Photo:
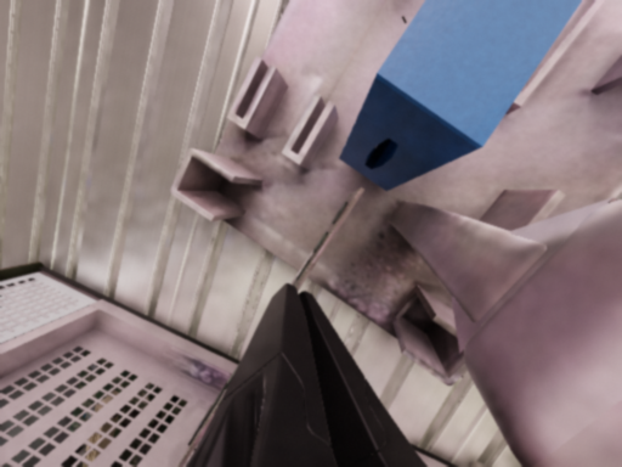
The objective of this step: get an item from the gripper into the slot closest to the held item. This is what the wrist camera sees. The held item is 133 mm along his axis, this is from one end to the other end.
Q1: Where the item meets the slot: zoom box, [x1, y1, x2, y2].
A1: [250, 60, 470, 280]
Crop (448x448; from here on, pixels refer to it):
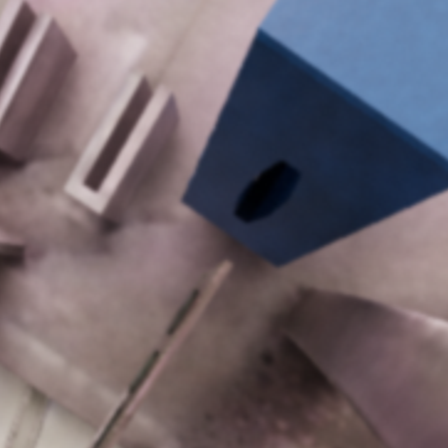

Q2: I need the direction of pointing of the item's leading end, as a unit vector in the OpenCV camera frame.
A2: [0.54, -0.84, -0.07]

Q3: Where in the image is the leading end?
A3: (214, 270)

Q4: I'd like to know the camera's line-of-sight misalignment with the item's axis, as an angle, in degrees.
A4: 81°

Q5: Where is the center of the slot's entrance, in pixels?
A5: (262, 197)

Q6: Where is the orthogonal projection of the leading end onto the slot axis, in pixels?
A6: (213, 269)

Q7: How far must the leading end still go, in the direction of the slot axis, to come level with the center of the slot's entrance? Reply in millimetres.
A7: 17.5 mm

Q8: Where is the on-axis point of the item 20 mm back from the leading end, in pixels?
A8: (161, 352)

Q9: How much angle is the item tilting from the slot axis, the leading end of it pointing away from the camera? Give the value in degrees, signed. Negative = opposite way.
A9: -3

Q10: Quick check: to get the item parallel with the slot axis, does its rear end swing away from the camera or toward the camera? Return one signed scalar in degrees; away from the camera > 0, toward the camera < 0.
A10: -3

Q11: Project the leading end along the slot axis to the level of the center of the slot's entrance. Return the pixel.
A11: (263, 198)
